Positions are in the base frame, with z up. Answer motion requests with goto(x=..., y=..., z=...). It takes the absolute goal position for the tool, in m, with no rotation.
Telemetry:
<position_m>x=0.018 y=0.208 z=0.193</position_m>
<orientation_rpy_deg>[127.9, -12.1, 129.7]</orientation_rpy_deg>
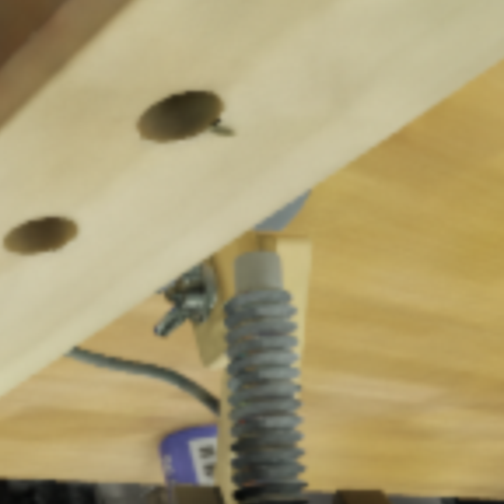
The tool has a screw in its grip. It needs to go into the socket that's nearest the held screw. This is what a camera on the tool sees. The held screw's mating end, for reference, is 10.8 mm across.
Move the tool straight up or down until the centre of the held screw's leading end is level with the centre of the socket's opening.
goto(x=0.018, y=0.208, z=0.165)
